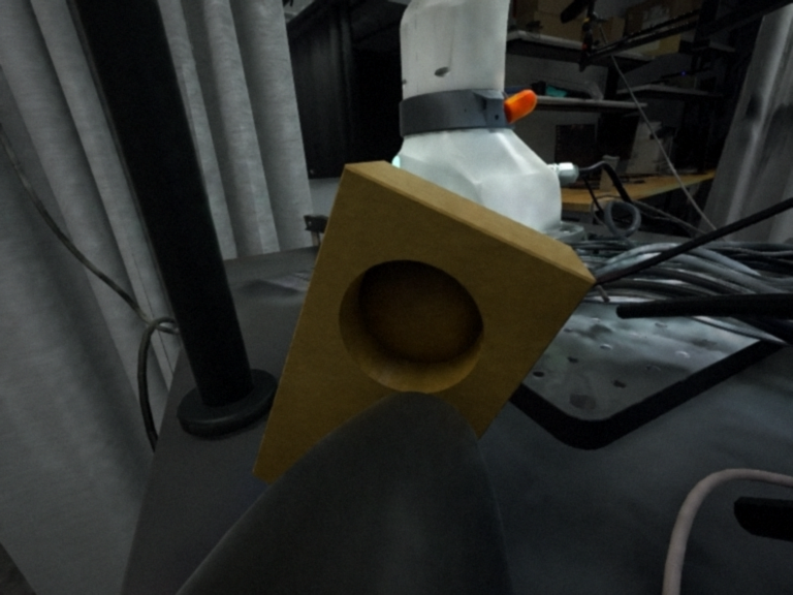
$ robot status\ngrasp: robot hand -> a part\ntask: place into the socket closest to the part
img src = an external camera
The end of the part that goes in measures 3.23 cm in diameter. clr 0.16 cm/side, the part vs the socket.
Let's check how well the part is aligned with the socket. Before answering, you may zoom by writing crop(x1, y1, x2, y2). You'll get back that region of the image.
crop(150, 115, 630, 595)
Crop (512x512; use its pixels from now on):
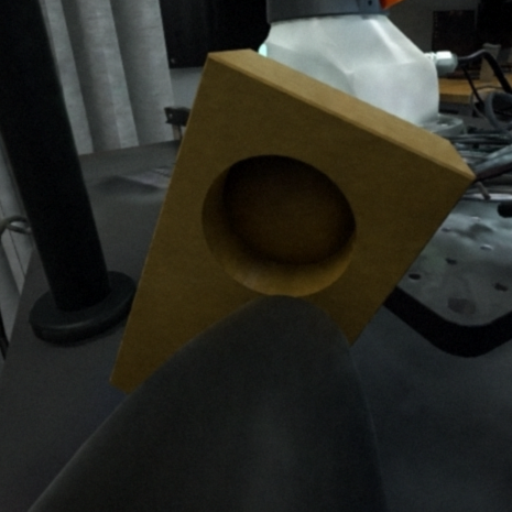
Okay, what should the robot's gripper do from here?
Swing the part's tail end 3 deg to the right and 5 deg away from the viewer, pivoting on its leading end. Shift the part 11 mm to the left and 15 mm toward the viewer. Then push it straight in.
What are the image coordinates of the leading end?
x=288, y=346
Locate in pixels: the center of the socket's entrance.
x=275, y=231
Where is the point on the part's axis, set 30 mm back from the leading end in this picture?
x=236, y=496
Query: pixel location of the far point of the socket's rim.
x=255, y=290
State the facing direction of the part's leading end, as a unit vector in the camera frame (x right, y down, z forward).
[0.29, -0.27, 0.92]
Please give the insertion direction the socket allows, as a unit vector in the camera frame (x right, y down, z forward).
[0.26, -0.37, 0.89]
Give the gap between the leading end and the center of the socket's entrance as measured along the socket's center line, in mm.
15 mm
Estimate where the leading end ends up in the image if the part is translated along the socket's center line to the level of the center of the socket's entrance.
x=301, y=299
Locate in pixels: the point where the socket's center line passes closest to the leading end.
x=256, y=268
